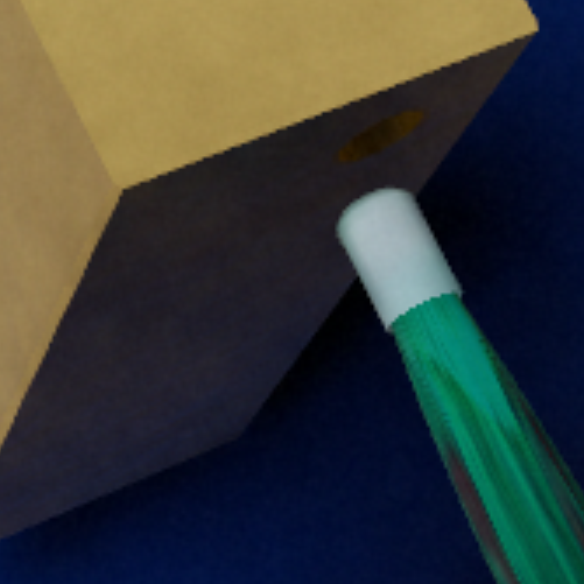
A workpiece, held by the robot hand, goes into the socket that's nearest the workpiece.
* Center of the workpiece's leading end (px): (367, 200)
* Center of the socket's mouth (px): (380, 136)
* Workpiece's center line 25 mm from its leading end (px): (546, 549)
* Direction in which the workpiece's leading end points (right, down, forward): [-0.42, -0.86, 0.29]
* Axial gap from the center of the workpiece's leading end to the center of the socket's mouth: 6 mm
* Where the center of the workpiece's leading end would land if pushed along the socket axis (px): (325, 122)
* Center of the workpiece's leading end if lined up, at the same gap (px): (420, 210)
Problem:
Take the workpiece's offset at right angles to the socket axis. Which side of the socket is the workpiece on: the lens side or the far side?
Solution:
the lens side
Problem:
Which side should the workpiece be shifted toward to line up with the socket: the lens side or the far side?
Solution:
the far side
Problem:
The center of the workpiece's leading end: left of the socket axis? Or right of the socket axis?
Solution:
Left
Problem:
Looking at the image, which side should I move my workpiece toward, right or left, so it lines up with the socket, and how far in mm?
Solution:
Right, 3 mm
